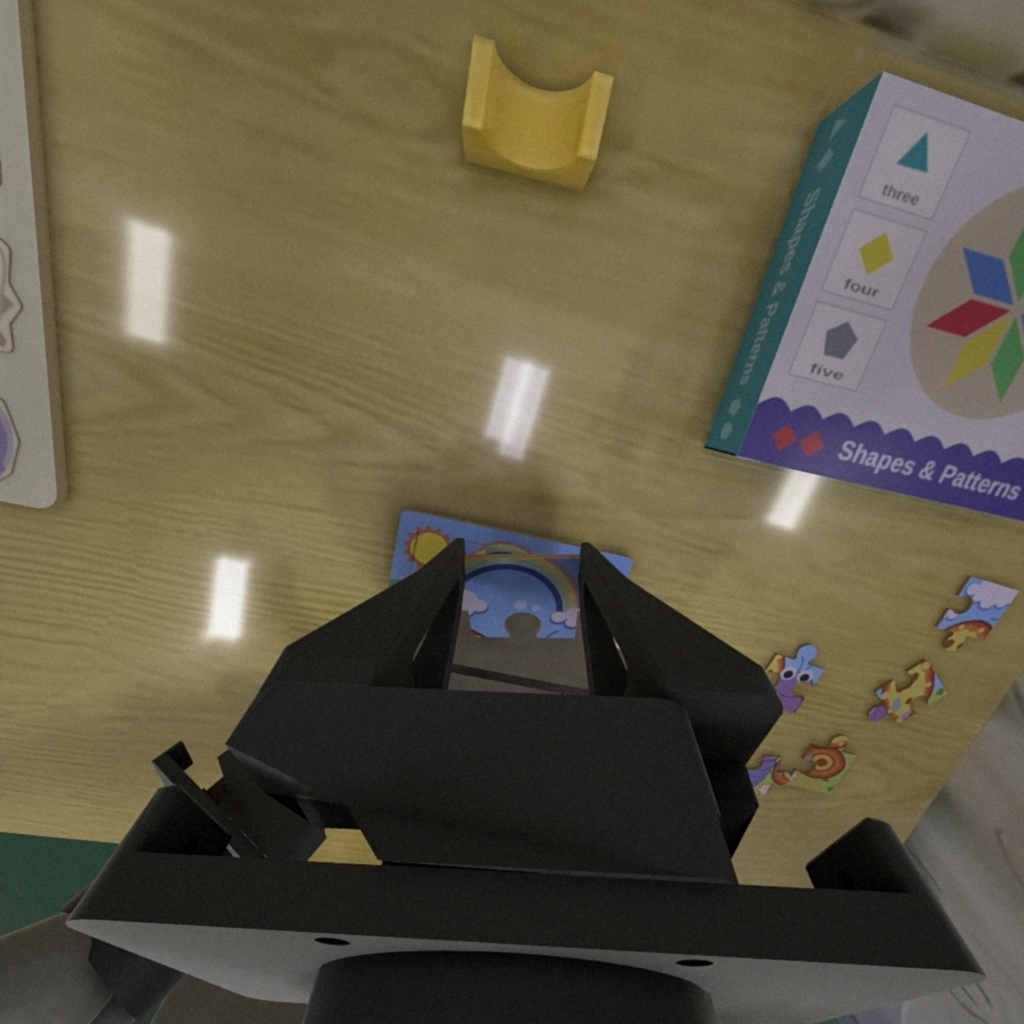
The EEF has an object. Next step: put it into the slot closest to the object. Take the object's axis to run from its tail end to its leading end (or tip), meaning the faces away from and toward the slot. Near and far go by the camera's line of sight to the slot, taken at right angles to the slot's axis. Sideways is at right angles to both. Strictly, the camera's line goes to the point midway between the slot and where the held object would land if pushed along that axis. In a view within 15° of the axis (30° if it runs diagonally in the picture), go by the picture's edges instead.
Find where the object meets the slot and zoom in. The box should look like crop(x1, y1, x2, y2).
crop(330, 430, 690, 790)
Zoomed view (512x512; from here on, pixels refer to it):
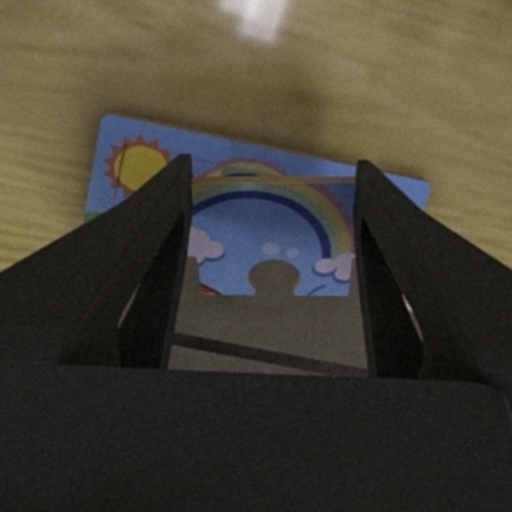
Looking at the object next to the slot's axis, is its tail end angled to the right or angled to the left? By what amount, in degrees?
left, 15 degrees
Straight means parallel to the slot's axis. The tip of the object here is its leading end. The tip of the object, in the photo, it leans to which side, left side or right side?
right
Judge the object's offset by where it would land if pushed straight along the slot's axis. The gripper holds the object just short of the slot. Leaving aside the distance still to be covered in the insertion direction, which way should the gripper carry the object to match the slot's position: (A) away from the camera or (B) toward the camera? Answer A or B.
B
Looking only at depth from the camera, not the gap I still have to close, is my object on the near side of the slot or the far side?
It's on the far side.
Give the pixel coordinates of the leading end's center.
[274, 292]
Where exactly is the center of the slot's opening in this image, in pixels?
[267, 356]
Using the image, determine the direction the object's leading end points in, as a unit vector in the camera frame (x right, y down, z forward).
[0.03, 0.84, 0.55]
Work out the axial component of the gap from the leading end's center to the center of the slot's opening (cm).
2.60 cm
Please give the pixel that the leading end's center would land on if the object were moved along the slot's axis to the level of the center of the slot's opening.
[252, 344]
